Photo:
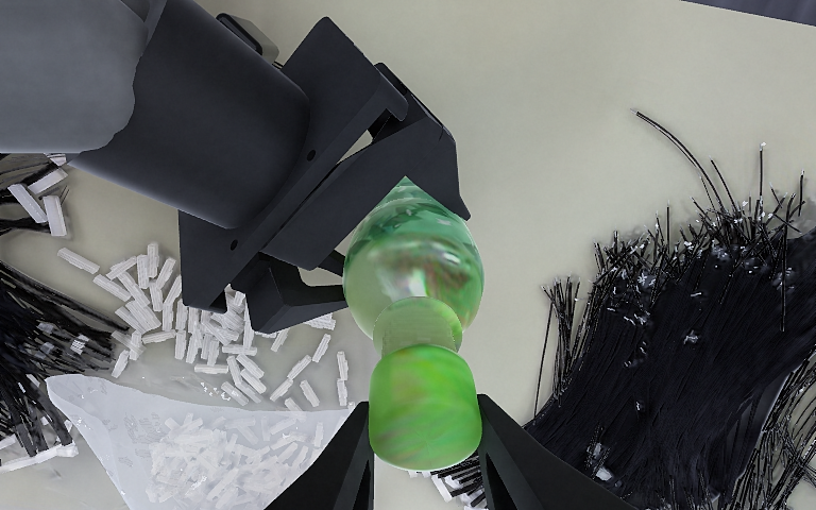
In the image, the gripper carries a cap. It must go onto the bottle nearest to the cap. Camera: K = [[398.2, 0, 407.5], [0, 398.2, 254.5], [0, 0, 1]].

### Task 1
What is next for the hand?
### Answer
Swing the cap's tail end 8° nearer to the camera, pivoting on its leading end. Shift the cap 0.7 mm further from the camera. Then guide it straight on.
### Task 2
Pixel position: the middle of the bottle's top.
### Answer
(420, 370)
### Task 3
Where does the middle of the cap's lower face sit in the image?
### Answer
(421, 380)
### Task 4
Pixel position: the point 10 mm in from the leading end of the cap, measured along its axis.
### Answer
(423, 409)
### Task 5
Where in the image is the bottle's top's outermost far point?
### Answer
(422, 400)
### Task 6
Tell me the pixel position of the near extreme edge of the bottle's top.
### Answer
(418, 336)
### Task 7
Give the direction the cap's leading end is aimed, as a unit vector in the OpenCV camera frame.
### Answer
[-0.04, -0.51, 0.86]
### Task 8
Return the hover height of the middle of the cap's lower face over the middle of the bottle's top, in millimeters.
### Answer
5.6
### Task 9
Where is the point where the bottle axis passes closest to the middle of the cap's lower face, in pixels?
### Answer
(421, 382)
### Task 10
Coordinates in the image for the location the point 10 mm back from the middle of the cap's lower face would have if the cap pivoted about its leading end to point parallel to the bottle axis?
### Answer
(422, 406)
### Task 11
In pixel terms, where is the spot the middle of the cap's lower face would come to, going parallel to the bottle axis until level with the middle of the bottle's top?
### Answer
(420, 368)
